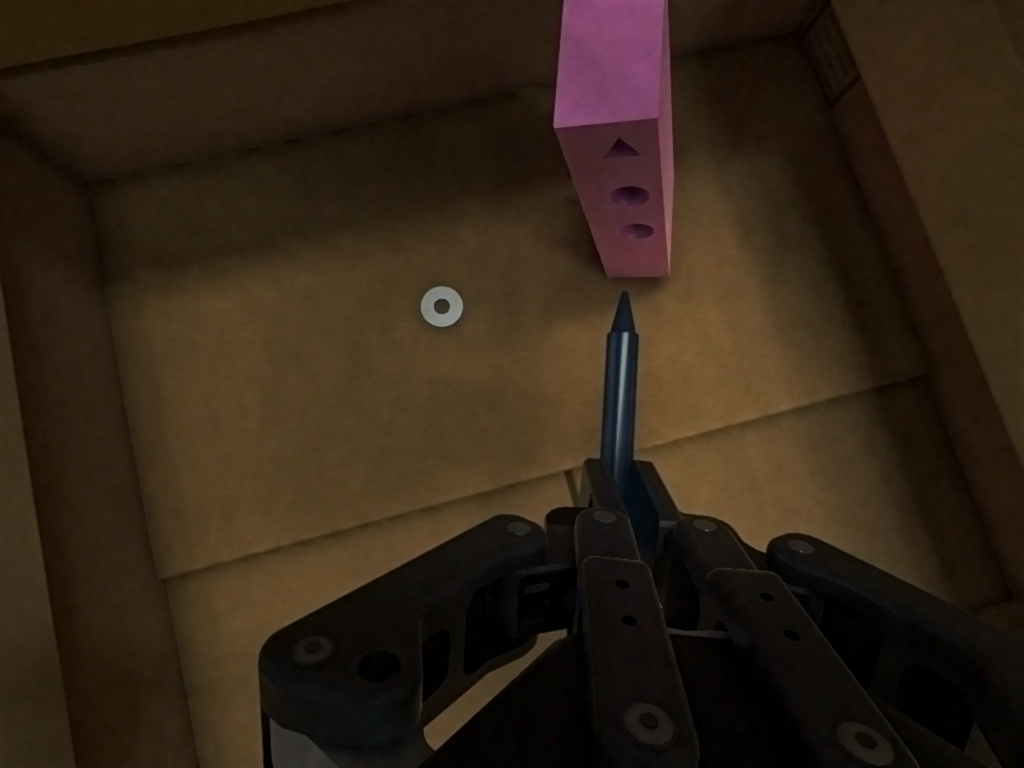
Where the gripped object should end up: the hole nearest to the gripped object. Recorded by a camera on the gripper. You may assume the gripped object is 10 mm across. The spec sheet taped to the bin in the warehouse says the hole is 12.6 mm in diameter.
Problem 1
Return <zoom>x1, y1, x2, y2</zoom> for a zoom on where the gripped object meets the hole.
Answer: <zoom>520, 140, 780, 400</zoom>
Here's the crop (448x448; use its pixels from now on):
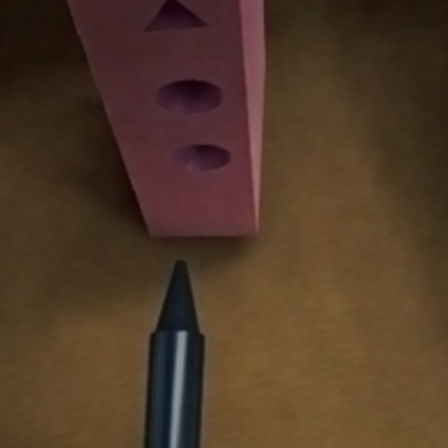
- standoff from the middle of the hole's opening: 29.9 mm
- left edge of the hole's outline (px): x=154, y=97
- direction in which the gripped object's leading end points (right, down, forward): [0.08, -0.98, 0.17]
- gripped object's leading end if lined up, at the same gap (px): x=180, y=252
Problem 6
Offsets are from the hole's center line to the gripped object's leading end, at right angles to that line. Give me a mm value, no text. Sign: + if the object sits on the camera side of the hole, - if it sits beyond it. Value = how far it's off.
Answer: -4.4
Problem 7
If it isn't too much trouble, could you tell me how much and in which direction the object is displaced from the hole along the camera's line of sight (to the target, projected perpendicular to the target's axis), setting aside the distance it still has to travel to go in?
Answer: 4.4 mm away from the camera
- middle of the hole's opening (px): x=189, y=97
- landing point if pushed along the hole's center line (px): x=189, y=108
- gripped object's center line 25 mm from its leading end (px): x=174, y=394
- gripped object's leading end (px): x=181, y=261
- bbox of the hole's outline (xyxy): [154, 79, 224, 113]
